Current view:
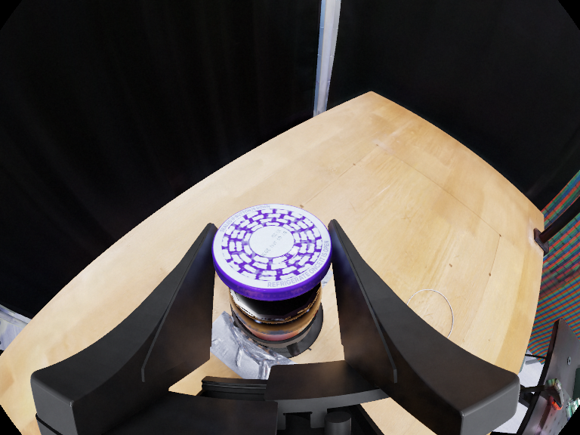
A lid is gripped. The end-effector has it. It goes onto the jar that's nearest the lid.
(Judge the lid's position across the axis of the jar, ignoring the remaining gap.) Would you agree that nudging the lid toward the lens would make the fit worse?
No

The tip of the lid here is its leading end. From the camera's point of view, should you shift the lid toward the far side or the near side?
The near side

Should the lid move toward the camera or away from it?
toward

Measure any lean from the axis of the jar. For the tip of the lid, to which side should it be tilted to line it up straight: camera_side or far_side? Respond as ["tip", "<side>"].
["tip", "far_side"]

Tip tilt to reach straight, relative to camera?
16° away from the camera.

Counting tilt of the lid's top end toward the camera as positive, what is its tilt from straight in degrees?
-16°
